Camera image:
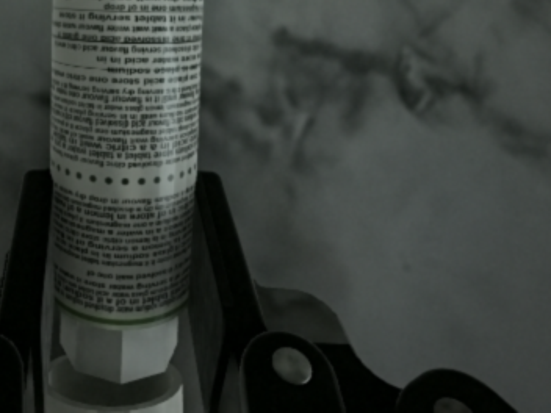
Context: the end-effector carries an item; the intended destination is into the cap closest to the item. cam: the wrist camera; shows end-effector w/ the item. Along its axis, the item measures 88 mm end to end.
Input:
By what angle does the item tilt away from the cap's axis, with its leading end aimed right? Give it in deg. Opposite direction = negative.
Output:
-1
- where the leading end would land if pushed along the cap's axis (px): [118, 375]
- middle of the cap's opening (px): [110, 375]
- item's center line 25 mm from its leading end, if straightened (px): [120, 216]
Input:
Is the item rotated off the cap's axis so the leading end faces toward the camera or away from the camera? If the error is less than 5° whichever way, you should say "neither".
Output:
away
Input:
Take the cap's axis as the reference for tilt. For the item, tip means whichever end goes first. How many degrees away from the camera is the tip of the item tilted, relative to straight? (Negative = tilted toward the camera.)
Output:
14°
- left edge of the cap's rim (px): [48, 374]
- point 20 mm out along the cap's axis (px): [112, 271]
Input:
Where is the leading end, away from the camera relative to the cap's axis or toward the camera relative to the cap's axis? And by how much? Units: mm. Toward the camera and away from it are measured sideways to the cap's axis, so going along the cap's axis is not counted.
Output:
0.3 mm away
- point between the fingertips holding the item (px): [121, 202]
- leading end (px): [118, 343]
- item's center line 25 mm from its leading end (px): [121, 224]
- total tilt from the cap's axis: 14°
